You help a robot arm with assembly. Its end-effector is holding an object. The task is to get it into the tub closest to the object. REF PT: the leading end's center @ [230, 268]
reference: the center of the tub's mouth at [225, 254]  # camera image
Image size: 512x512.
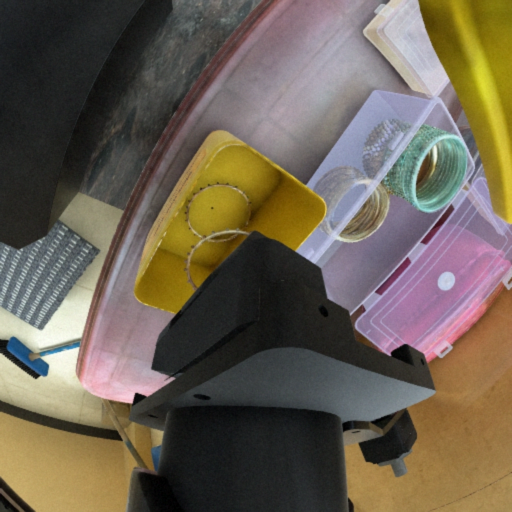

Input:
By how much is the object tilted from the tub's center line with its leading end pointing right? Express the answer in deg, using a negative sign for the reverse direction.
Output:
6
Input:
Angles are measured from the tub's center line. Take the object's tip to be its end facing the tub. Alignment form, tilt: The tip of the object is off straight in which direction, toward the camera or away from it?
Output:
The tip is off straight by 5° away from the camera.
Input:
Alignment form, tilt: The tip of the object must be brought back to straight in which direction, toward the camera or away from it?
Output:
The tip must be brought back 5° toward the camera.
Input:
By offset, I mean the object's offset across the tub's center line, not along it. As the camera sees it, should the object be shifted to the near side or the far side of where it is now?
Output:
the near side
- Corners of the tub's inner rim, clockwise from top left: [229, 134], [330, 208], [225, 326], [130, 298]
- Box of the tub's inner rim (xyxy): [130, 134, 330, 326]
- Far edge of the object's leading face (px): [239, 301]
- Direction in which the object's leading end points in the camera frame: [-0.14, -0.55, 0.82]
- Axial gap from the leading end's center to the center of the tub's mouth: 0.008 m
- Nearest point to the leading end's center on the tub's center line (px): [227, 262]
